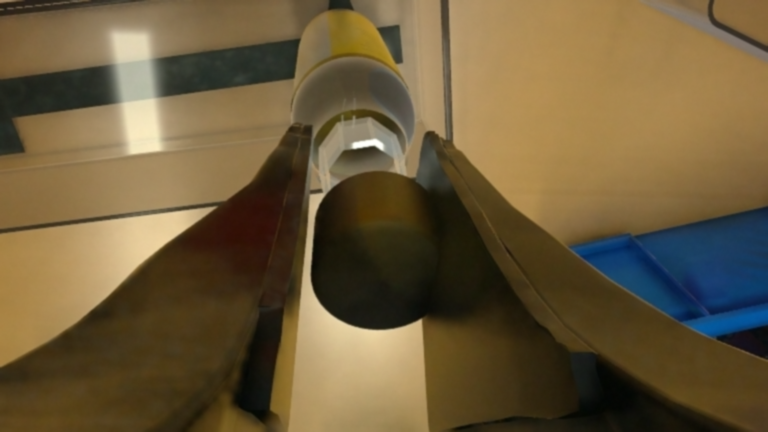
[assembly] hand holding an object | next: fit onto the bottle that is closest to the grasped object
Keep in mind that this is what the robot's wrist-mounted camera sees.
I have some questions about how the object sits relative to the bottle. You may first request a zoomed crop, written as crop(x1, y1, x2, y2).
crop(290, 50, 510, 270)
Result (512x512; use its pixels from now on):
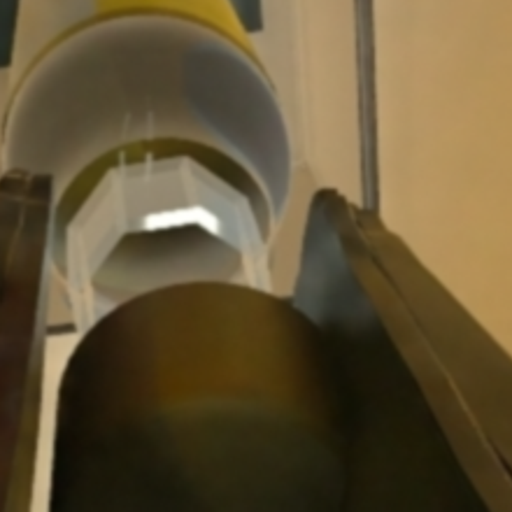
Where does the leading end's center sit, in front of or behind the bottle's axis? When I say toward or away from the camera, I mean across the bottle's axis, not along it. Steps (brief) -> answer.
Leading end at (202, 407), bottle at (173, 306)
Gap along the axis ≈ 12.1 mm
Pushed straight on, it lands at (191, 350)
Its miss has a component of 46.4 px away from the viewer
Scale that way ≈ 8.98 px/mm
Offset = 46.4 / 8.98 = 5.2 mm
=> Behind
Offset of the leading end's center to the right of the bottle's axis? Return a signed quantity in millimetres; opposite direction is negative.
0.9
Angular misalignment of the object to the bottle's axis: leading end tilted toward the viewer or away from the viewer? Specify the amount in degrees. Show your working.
If it were straight, the object would be seen about 29° from end-on
It's seen about 33° from end-on
Its back end leans 33 - 29 = 4° away from the viewer, so its leading end points toward the viewer
=> Toward, 4 deg
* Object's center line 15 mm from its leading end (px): (212, 506)
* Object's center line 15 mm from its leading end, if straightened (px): (219, 495)
